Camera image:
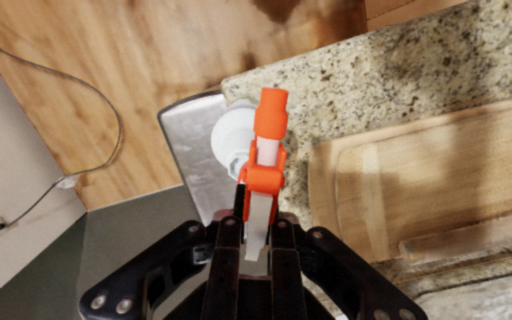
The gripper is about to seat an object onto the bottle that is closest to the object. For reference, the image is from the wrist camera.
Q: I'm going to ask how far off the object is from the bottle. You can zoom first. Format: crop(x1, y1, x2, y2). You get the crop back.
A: crop(200, 120, 340, 260)
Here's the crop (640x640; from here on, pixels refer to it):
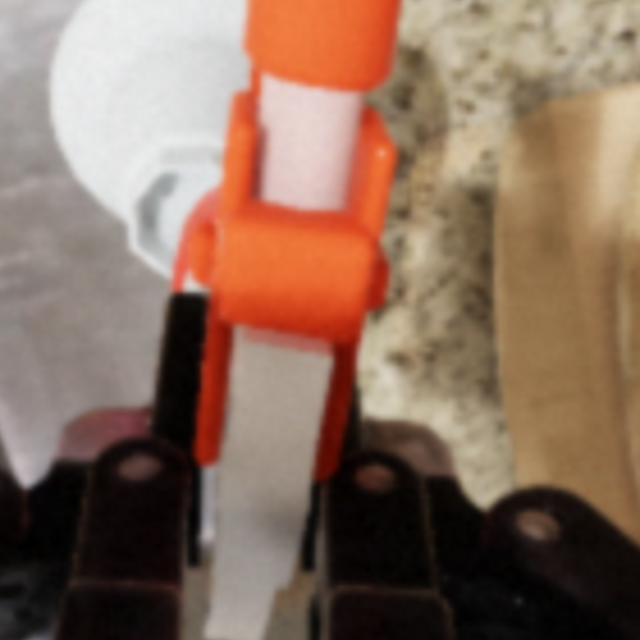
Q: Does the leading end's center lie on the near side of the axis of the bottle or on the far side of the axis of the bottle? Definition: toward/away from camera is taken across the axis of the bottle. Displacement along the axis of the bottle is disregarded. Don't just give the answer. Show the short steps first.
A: Leading end at (265, 254), bottle at (190, 222)
Gap along the axis ≈ 21.7 mm
Pushed straight on, it lands at (262, 210)
Its miss has a component of 13.1 px to the near side
Scale that way ≈ 4.48 px/mm
Offset = 13.1 / 4.48 = 2.9 mm
=> near side
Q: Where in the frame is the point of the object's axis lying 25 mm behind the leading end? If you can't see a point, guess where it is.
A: (263, 316)
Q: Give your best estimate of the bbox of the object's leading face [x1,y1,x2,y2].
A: [177, 172, 353, 332]
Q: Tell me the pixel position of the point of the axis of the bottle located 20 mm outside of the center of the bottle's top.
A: (186, 263)
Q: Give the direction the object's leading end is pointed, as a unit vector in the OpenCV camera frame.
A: [0.02, -0.36, 0.93]
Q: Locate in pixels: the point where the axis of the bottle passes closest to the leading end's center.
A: (186, 267)
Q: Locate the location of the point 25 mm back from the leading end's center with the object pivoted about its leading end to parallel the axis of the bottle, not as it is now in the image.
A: (269, 316)
